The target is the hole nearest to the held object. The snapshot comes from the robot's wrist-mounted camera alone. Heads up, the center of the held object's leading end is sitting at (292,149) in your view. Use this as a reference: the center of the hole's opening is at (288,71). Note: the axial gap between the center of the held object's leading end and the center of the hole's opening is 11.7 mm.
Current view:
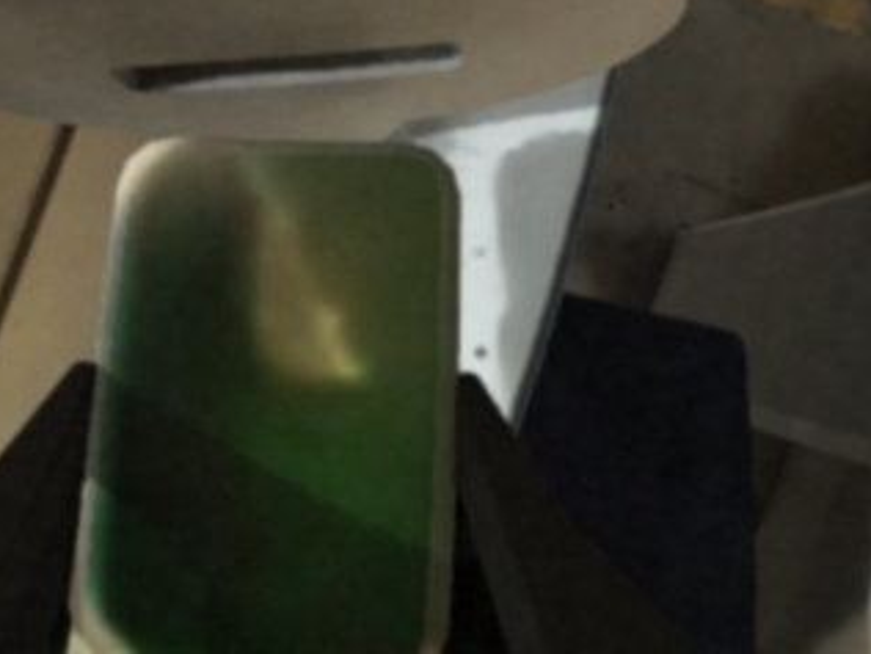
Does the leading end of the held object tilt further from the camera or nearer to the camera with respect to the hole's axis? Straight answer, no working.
Further
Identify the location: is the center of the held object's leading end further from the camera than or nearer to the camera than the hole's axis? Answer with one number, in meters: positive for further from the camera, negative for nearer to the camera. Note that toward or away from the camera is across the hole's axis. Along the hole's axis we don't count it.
0.0002
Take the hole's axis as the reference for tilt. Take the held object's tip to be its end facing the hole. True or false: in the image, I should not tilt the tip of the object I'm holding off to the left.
False
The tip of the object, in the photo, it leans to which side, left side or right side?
right
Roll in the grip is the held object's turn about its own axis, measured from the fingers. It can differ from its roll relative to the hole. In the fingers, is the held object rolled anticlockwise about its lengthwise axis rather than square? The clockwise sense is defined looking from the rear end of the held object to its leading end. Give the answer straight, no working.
Yes
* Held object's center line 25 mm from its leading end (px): (281,320)
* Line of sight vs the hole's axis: 77.2°
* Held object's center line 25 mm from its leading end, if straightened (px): (301,321)
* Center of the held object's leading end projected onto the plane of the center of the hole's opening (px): (288,71)
